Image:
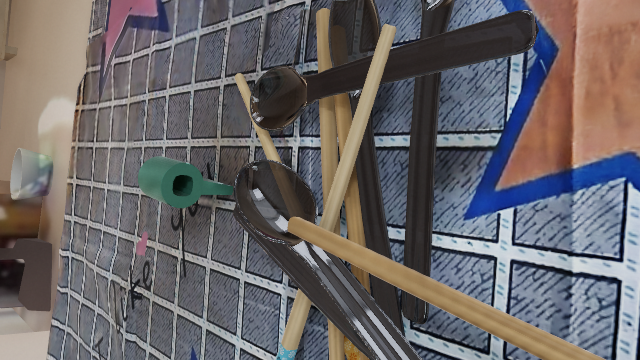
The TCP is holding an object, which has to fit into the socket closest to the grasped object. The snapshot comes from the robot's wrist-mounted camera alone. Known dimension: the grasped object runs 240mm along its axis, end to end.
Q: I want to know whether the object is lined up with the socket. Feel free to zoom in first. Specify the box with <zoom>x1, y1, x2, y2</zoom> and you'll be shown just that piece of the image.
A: <zoom>100, 110, 340, 350</zoom>
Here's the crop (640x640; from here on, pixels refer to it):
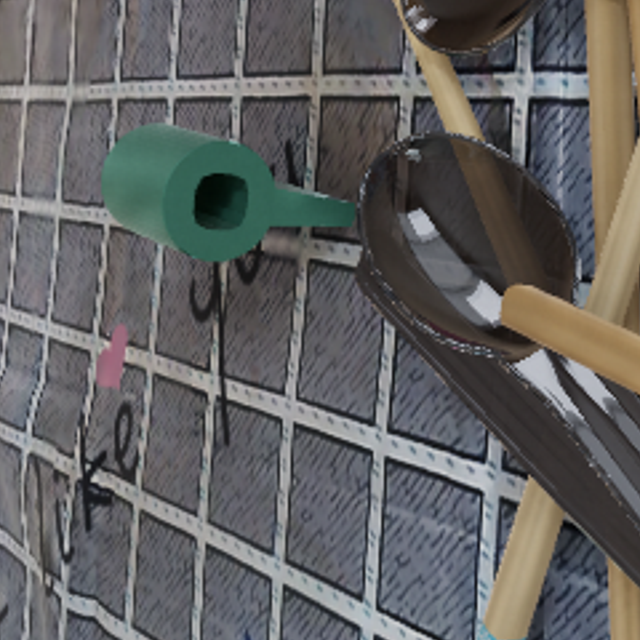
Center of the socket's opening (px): (221, 202)
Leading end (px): (516, 305)
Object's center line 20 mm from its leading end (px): (584, 338)
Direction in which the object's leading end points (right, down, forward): [-0.57, -0.20, 0.80]
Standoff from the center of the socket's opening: 110 mm
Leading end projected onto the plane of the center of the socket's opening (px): (231, 206)

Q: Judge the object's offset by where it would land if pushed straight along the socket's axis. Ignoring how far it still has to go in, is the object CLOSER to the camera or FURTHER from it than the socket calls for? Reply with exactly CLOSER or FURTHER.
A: FURTHER

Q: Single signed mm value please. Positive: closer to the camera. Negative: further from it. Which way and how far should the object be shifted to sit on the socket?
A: 3

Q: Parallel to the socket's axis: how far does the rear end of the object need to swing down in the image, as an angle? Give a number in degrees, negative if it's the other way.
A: -4

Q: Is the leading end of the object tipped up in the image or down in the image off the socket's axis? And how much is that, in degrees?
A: 4° up

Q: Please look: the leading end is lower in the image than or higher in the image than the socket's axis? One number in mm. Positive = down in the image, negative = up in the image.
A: 0
